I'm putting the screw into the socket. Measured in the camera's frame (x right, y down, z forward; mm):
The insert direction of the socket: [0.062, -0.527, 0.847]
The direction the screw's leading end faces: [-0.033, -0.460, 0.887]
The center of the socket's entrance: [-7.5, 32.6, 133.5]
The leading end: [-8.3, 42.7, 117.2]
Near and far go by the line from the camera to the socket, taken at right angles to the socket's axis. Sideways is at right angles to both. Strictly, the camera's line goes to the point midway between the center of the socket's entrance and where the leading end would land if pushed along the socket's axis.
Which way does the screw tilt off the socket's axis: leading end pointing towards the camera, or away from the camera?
away

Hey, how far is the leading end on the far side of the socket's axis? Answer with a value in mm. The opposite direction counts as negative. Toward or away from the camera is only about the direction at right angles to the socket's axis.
-0.1

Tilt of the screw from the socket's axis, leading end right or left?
left

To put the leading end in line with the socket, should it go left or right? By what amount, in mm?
0.4 mm left
